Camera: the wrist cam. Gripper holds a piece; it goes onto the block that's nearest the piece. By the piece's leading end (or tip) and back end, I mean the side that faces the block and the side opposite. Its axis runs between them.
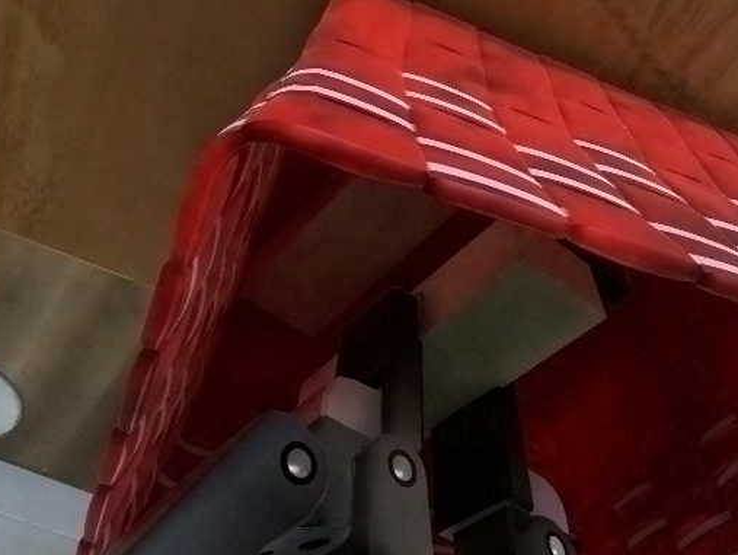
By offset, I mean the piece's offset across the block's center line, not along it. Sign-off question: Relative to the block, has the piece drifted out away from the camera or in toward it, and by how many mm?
Out away from the camera, 11 mm
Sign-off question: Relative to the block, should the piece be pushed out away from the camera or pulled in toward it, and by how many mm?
In toward the camera, 11 mm
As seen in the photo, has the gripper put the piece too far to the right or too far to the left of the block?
It has put it too far to the right.
